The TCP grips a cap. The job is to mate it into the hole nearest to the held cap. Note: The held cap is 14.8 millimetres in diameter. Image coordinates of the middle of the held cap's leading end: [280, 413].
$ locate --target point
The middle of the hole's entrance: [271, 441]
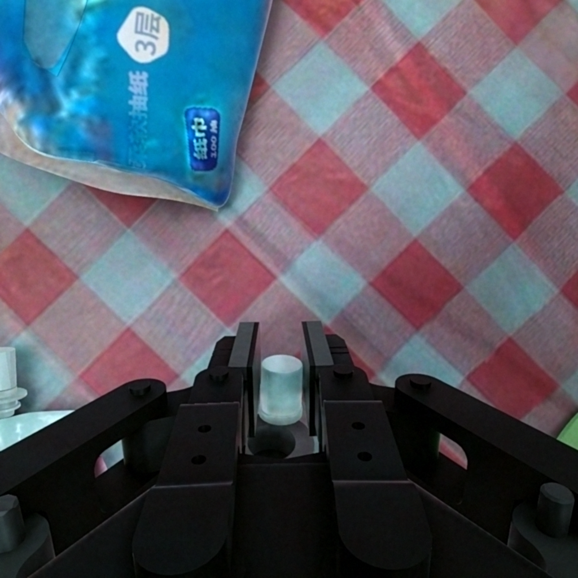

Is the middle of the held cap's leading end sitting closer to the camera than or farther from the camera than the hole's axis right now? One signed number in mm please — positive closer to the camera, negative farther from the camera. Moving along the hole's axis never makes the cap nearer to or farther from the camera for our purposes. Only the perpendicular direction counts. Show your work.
Leading end at [280, 413], hole at [271, 441]
Gap along the axis ≈ 4.0 mm
Pushed straight in, it lands at [280, 421]
Its miss has a component of 20.3 px farther from the camera
Scale that way ≈ 2.14 px/mm
Offset = 20.3 / 2.14 = 9.5 mm
Answer: -9.5

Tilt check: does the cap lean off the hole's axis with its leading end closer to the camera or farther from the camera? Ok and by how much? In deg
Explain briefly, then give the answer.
If it were straight, the cap would be seen about 49° from end-on
It's seen about 58° from end-on
Its tail end leans 58 - 49 = 9° farther from the camera, so its leading end points closer to the camera
Answer: closer, 9 deg

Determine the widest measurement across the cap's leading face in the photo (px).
43 px

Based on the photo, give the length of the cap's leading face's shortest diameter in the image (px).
24 px

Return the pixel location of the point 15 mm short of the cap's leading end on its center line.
[281, 373]

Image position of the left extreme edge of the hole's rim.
[247, 440]

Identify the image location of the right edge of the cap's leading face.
[302, 413]

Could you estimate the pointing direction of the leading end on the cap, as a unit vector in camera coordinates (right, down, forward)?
[-0.03, 0.95, 0.30]

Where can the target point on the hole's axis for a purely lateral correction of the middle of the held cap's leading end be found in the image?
[271, 432]
